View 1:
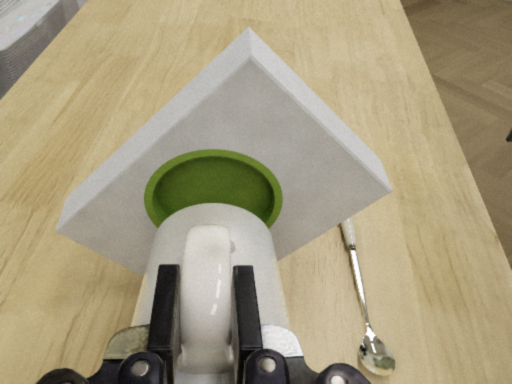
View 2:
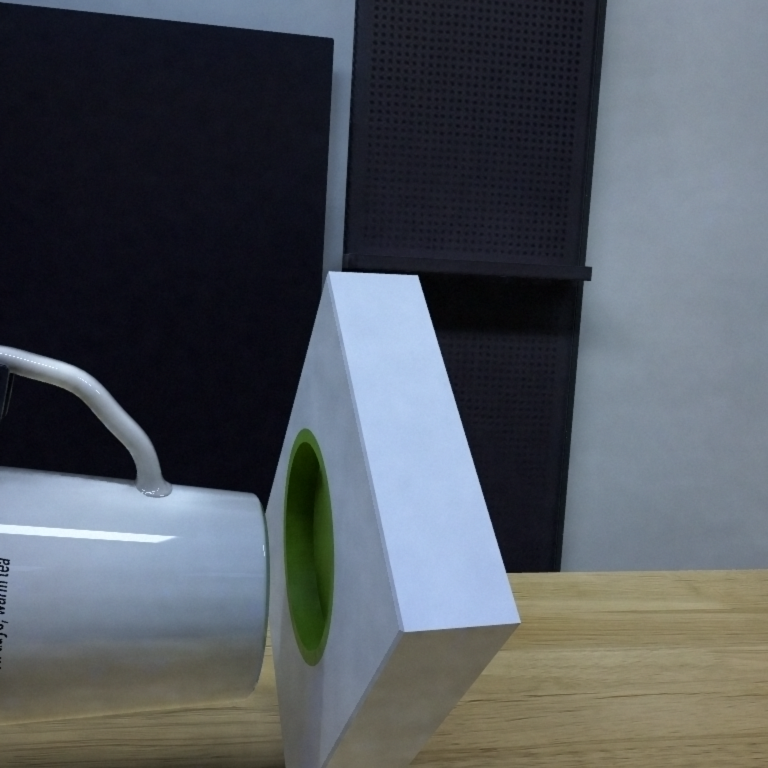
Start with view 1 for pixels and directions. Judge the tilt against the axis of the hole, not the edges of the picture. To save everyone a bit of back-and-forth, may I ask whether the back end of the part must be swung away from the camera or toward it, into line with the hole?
Away
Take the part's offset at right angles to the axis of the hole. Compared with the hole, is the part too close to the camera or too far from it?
Too far
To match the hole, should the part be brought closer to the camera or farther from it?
Closer
